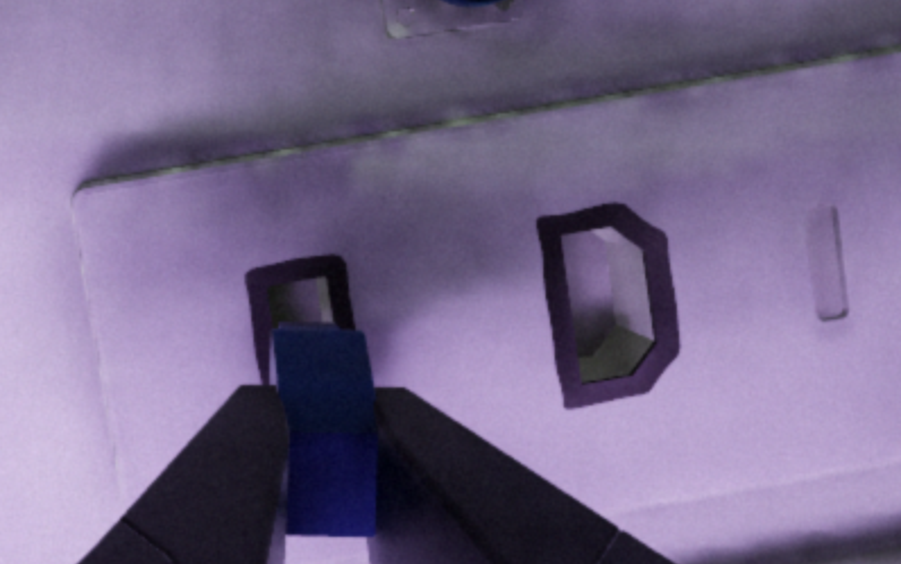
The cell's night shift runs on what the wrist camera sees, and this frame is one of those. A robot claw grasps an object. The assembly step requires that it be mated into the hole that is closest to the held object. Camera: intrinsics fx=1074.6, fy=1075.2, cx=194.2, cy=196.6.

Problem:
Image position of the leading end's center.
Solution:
[305, 401]
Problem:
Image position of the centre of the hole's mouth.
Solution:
[309, 360]
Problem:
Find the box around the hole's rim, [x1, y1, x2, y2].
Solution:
[265, 275, 352, 444]
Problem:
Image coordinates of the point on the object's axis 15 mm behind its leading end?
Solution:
[319, 444]
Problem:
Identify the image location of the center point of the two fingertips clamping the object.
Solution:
[307, 436]
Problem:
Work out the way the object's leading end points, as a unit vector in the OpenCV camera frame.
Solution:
[0.01, -0.10, 0.99]
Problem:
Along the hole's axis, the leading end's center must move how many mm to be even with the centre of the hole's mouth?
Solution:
Can't tell exactly when looking along the axis: about 0 to 14 mm. A side view would help.
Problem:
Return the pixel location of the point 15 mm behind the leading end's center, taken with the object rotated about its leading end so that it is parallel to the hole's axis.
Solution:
[327, 439]
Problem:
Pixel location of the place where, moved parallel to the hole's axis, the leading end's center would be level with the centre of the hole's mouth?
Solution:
[299, 390]
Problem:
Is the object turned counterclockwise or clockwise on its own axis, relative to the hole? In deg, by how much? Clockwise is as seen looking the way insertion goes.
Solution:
10° clockwise
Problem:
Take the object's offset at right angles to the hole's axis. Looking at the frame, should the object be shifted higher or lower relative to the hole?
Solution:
Higher
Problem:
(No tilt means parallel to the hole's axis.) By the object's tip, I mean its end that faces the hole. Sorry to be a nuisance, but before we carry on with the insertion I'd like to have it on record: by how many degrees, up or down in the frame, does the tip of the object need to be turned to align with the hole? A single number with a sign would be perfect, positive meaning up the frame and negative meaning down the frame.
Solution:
-2°
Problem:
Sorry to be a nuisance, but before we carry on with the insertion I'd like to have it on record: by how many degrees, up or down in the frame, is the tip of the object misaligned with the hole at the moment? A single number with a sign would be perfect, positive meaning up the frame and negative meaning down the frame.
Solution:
+2°
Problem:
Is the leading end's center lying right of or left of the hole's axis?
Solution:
Left
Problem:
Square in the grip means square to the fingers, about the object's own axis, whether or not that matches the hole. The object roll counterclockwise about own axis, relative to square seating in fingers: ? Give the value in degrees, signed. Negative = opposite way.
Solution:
0
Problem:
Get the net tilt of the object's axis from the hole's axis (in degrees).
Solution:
4
